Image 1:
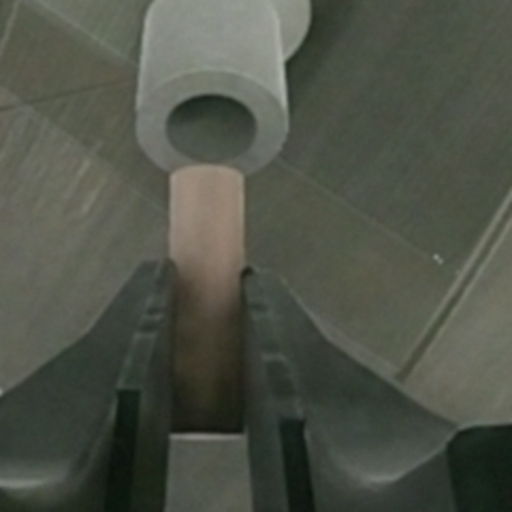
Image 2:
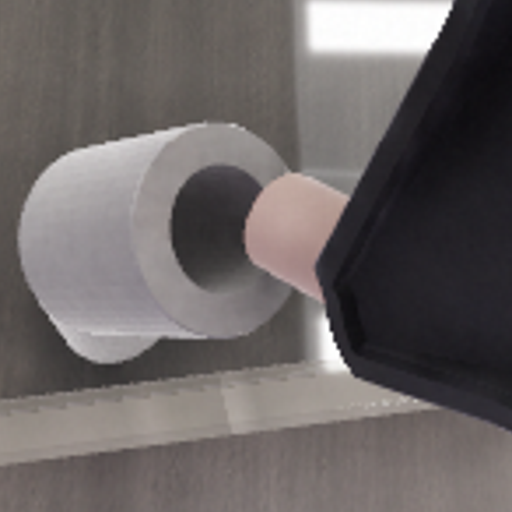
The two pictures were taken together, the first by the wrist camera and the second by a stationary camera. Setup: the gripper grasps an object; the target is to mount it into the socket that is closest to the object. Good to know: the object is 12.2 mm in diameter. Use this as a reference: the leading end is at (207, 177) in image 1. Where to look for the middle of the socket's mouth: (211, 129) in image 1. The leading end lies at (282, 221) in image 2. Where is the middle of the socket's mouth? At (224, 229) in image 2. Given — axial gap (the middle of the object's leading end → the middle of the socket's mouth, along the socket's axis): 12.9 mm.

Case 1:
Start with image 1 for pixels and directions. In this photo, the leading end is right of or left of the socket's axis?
Left
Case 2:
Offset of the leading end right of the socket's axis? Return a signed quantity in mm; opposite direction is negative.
-0.7
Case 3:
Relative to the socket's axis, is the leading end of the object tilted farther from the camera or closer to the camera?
Closer
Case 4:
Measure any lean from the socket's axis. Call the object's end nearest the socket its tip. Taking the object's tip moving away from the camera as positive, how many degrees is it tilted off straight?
-25°
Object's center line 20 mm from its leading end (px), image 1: (206, 291)
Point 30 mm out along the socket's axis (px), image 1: (210, 255)
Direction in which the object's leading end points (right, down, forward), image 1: [0.00, -0.91, 0.42]
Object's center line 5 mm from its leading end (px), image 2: (311, 236)
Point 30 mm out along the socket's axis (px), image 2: (385, 214)
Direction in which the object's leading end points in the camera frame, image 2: [-0.70, -0.33, 0.63]
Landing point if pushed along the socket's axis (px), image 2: (219, 226)
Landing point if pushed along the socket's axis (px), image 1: (207, 127)
